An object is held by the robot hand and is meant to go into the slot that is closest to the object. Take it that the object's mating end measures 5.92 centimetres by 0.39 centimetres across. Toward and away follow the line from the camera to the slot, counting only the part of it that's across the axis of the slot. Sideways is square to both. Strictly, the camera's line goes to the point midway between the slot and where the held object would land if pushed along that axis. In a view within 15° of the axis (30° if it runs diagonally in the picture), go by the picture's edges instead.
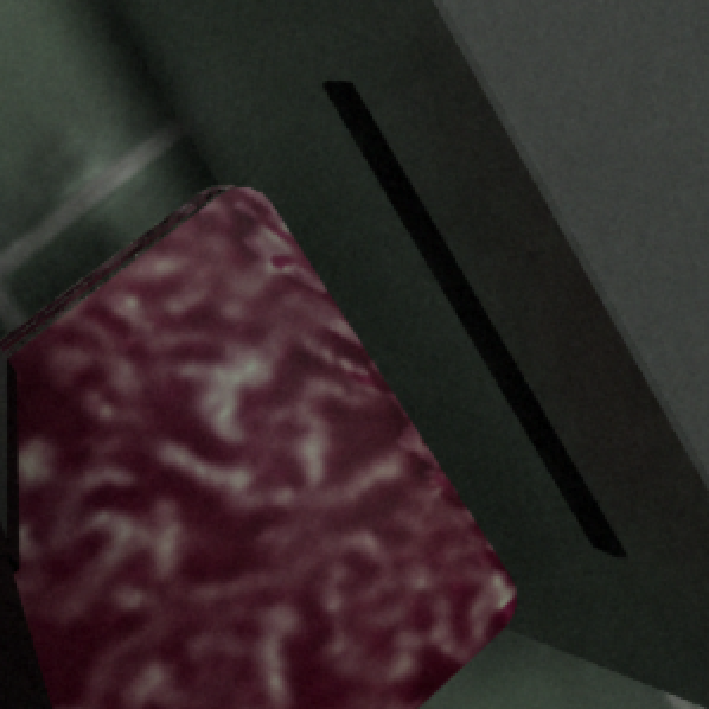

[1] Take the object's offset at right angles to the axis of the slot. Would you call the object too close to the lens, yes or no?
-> No

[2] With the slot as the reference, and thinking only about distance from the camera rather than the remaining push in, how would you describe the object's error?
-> Further from the camera than the target

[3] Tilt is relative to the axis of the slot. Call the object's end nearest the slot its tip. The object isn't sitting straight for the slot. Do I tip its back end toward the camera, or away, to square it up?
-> Toward

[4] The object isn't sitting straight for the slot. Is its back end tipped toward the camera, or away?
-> Away

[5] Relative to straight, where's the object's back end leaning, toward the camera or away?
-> It's leaning away from the camera.
